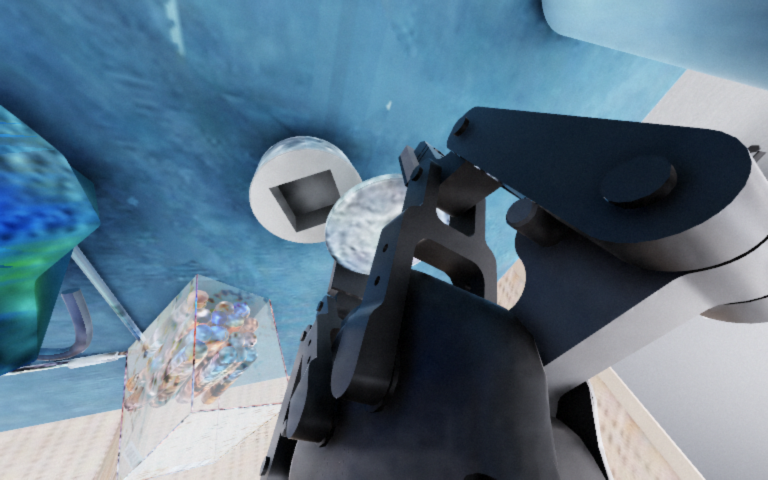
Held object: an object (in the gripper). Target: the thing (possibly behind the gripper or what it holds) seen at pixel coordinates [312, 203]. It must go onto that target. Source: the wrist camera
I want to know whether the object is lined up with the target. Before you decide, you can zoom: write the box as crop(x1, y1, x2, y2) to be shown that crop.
crop(210, 20, 540, 350)
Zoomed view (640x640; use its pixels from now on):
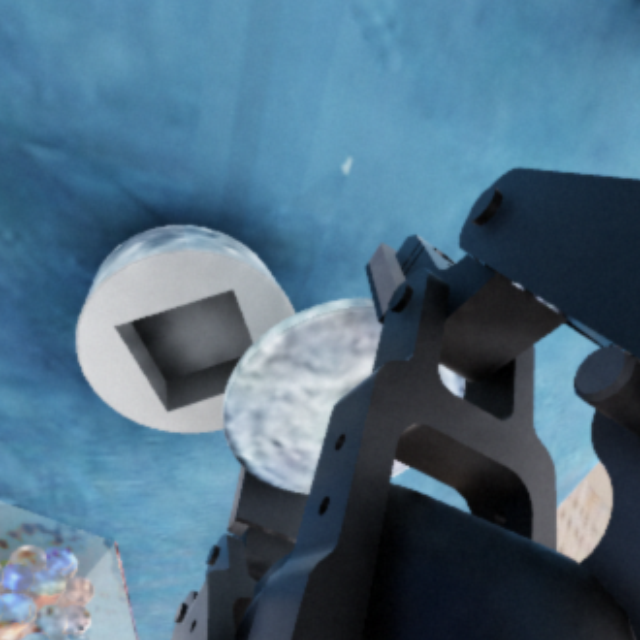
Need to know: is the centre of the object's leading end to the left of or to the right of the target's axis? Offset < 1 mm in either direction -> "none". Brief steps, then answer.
Leading end at (345, 405), target at (197, 355)
Gap along the axis ≈ 25.9 mm
Pushed straight on, it lands at (319, 352)
Its miss has a component of 117.0 px to the right
Scale that way ≈ 3.4 px/mm
Offset = 117.0 / 3.4 = 34.4 mm
=> right
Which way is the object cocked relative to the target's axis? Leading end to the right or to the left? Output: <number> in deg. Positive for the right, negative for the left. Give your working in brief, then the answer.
Leading end at (345, 405)
10 mm back along its center line: (354, 431)
If it were straight, that would be at (357, 430)
The difference has a component of 2.8 px to the left
At about 3.88 px/mm, that's 2.8 / 3.88 = 0.7 mm
Its rear end leans asin(0.7 / 10) = 4° that way, so its leading end points to the right
=> 4
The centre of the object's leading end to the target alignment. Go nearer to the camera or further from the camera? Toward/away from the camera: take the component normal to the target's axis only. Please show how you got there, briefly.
Leading end at (345, 405), target at (197, 355)
Gap along the axis ≈ 25.9 mm
Pushed straight on, it lands at (319, 352)
Its miss has a component of 31.6 px further from the camera
Scale that way ≈ 2.81 px/mm
Offset = 31.6 / 2.81 = 11.2 mm
=> nearer
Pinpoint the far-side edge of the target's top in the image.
(230, 428)
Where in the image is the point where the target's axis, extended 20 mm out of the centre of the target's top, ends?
(204, 400)
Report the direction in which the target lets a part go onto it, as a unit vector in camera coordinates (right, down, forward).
[-0.29, -0.67, 0.69]
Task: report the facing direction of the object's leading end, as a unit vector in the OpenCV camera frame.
[-0.22, -0.68, 0.70]
